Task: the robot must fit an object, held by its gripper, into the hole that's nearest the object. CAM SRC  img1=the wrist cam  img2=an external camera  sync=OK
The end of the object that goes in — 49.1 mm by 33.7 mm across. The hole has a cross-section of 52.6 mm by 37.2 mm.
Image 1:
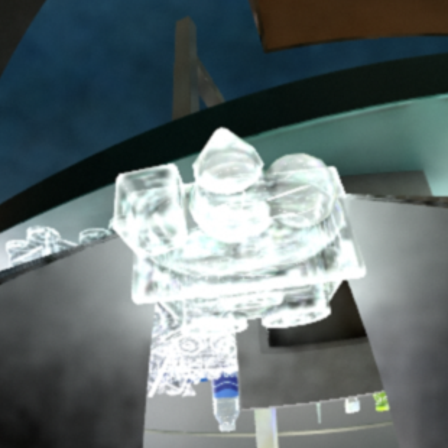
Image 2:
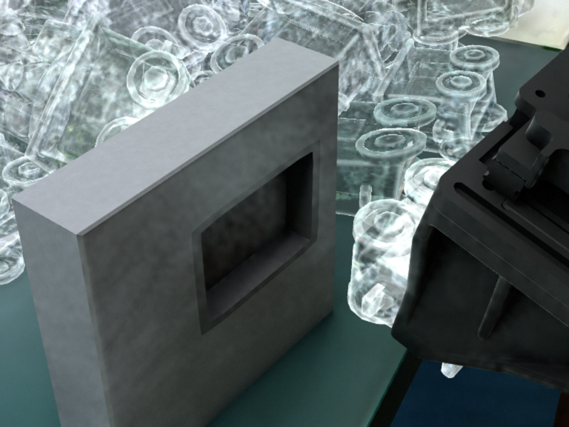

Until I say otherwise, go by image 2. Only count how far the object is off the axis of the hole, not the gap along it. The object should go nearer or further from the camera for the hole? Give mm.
Nearer, 23 mm.

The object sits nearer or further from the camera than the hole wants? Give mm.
Further, 23 mm.

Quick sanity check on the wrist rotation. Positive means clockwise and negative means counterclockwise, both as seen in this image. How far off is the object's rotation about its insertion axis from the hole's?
-2°

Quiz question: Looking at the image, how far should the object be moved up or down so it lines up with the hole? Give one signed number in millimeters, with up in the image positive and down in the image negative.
-19 mm

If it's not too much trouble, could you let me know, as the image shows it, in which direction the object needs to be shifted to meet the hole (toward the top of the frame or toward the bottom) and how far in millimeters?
Toward the bottom of the frame, 19 mm

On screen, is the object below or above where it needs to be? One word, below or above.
above

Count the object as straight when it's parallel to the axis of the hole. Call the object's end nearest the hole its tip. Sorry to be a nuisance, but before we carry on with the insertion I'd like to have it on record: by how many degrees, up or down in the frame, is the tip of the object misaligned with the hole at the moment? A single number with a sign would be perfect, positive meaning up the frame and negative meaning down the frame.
+3°

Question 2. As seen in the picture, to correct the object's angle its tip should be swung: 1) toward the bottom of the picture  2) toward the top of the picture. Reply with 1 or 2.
1

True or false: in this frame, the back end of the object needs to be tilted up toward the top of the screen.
True

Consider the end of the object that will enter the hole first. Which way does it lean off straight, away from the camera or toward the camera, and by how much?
Toward the camera, 3°

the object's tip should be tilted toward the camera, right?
no

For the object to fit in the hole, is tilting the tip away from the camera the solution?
Yes
